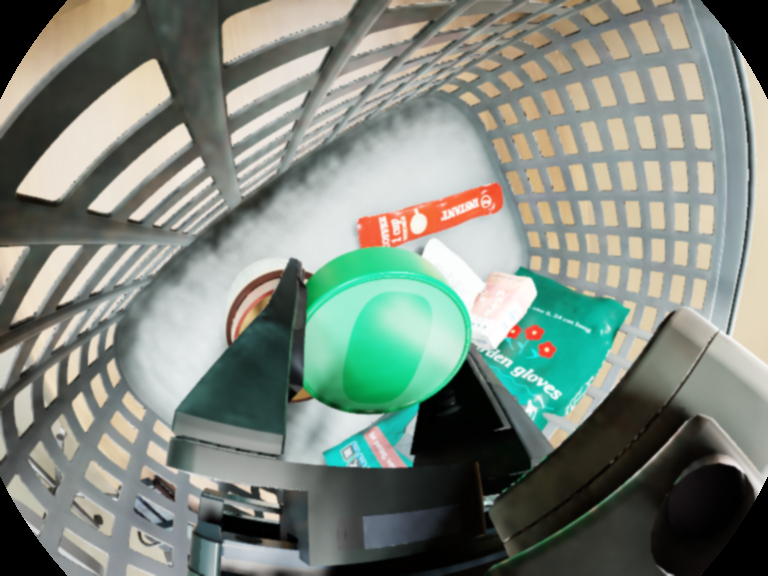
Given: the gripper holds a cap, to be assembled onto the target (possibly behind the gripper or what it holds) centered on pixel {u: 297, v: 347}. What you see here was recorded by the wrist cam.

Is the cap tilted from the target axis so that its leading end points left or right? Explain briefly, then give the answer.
Leading end at [375, 324]
20 mm back along its center line: [385, 356]
If it were straight, that would be at [401, 341]
The difference has a component of 14.4 px left
At about 2.52 px/mm, that's 14.4 / 2.52 = 5.7 mm
Its rear end leans asin(5.7 / 20) = 17° that way, so its leading end points right
Answer: right
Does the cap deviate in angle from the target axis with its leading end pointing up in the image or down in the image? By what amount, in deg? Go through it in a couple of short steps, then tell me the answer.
Leading end at [375, 324]
20 mm back along its center line: [385, 356]
If it were straight, that would be at [401, 341]
The difference has a component of 13.2 px down in the image
At about 2.56 px/mm, that's 13.2 / 2.56 = 5.2 mm
Its rear end leans asin(5.2 / 20) = 15° that way, so its leading end points up in the image
Answer: 15° up
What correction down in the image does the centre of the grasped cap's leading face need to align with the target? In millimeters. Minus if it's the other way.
13.8
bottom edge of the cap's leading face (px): [373, 381]
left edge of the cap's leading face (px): [292, 323]
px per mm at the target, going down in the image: 2.0
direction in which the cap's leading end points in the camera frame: [-0.19, -0.47, 0.86]
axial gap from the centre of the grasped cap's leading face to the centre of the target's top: 21.9 mm
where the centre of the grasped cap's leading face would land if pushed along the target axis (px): [354, 310]
